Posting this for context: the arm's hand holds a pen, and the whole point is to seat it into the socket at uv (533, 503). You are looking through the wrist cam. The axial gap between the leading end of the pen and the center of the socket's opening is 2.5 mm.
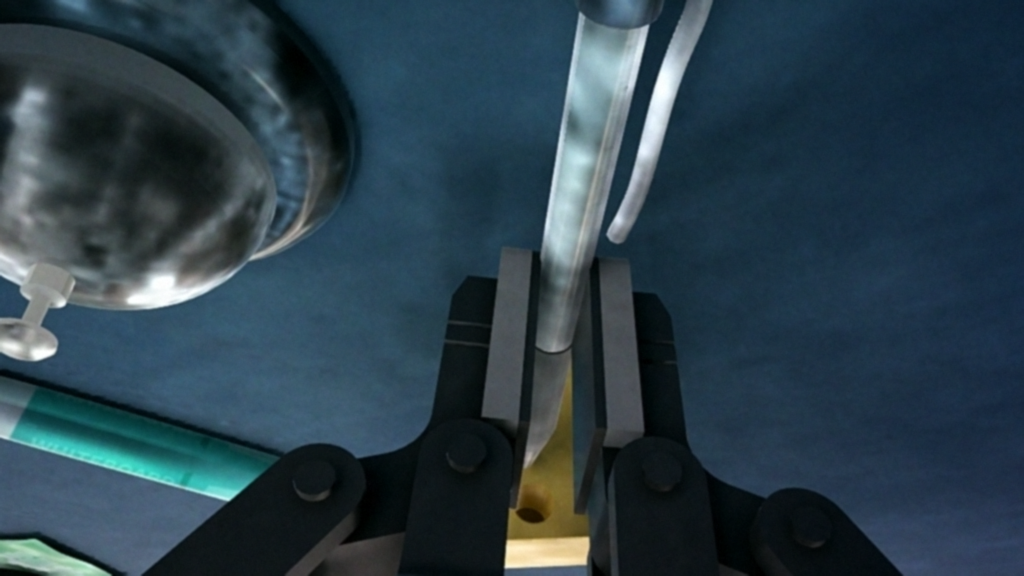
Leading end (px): [525, 462]
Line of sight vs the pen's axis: 25 deg
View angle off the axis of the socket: 21 deg
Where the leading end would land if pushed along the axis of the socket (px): [524, 466]
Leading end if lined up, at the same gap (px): [534, 499]

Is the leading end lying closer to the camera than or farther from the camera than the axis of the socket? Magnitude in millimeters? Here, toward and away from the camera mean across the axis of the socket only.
Farther, 8.1 mm

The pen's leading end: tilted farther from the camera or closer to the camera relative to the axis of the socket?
Closer

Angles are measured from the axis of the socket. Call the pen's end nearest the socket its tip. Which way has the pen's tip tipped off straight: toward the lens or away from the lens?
Toward the lens, by 2°.

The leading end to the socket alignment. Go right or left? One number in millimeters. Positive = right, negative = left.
3.9

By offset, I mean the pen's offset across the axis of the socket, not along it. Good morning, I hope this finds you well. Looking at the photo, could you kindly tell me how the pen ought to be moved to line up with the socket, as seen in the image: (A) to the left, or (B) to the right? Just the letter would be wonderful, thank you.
B
